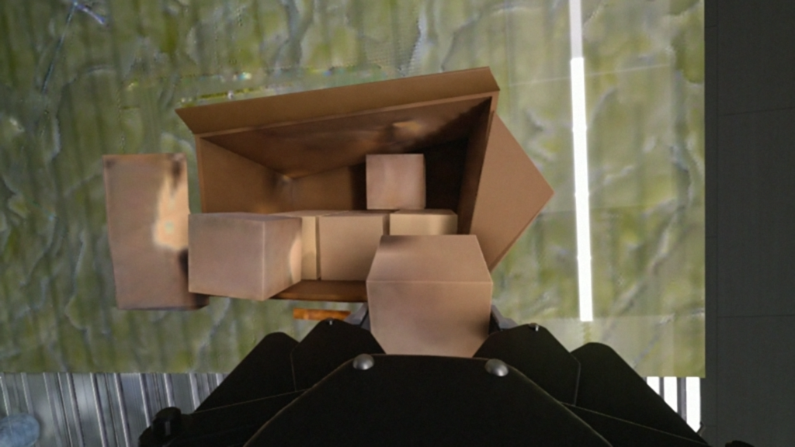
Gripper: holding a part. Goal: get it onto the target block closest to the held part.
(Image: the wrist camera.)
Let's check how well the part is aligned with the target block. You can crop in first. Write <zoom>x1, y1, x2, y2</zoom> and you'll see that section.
<zoom>340, 170, 550, 380</zoom>
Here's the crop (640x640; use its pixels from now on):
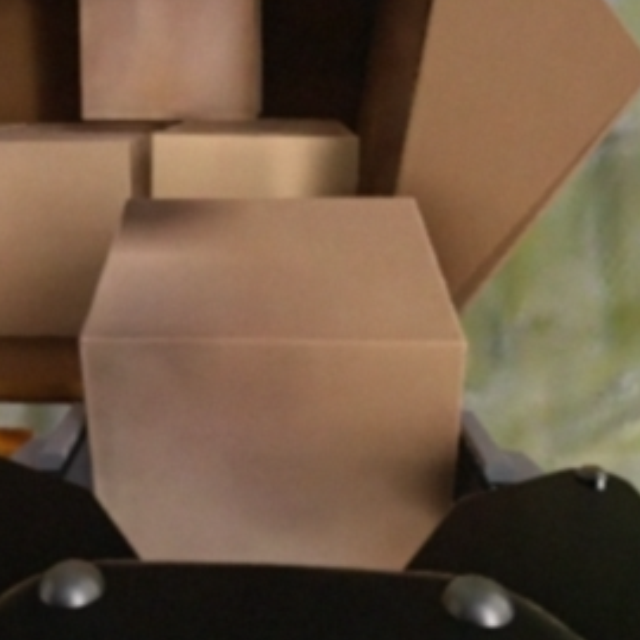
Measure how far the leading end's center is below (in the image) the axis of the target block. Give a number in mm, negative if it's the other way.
+9
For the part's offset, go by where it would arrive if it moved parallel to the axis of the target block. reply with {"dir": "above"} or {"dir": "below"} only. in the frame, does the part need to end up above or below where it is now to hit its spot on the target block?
{"dir": "above"}
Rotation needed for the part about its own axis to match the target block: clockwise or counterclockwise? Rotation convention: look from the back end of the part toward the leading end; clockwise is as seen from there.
clockwise
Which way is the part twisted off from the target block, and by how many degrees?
Counterclockwise, 2°
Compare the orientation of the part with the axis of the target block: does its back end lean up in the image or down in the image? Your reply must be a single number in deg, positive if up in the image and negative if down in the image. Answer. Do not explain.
-17
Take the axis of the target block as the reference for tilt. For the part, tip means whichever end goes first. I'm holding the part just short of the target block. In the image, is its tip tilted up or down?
Up
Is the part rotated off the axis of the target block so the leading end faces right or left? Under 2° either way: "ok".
ok
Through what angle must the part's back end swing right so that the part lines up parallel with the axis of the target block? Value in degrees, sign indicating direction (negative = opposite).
-1
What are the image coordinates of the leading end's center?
(268, 314)
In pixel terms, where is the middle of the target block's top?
(251, 236)
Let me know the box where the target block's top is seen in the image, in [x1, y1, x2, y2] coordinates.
[150, 132, 357, 341]
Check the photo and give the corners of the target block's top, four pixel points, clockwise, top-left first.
(152, 132), (357, 136), (350, 341), (150, 332)
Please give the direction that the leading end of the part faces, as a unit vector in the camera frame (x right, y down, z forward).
[0.09, -0.38, 0.92]
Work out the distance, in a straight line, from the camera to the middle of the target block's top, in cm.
25.3 cm
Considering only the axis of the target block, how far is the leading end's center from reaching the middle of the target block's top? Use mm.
Hard to tell when looking along the axis: roughly 42 to 68 mm. A side view would settle it.
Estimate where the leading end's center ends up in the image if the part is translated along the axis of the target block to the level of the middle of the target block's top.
(272, 270)
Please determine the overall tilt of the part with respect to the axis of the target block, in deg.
17
